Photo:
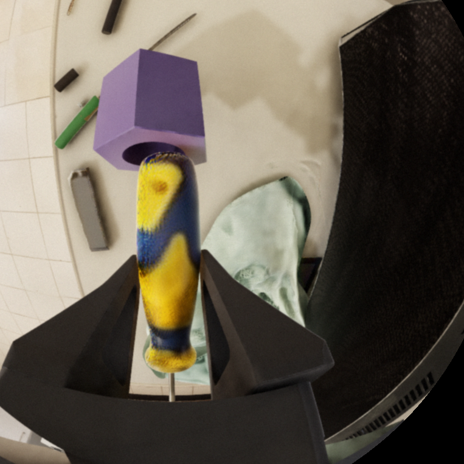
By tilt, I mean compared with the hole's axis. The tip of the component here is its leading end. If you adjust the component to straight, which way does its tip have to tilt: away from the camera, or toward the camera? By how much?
Away from the camera, 4.1 degrees

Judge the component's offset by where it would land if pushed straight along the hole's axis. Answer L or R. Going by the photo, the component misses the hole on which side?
R

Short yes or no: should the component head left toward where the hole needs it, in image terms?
Yes

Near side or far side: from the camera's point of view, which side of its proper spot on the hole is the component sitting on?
Near side

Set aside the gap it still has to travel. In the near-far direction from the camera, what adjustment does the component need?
Move it farther from the camera.
